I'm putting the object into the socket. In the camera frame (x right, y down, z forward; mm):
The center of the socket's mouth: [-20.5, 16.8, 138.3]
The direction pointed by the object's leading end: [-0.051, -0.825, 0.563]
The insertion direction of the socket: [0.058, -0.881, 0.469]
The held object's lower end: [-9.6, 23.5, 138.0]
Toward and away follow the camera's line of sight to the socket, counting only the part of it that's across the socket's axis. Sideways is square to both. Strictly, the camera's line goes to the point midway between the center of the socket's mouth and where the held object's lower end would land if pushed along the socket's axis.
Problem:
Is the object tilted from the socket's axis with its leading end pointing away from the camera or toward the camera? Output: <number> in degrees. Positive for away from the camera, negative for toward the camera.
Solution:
7

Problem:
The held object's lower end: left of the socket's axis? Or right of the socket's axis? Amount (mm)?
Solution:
Right, 12 mm

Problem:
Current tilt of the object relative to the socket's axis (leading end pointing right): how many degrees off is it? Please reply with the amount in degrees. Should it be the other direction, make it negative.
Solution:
-5

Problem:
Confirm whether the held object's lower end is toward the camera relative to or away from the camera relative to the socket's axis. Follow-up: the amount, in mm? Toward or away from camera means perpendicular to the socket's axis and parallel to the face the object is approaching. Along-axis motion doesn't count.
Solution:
Away, 1 mm
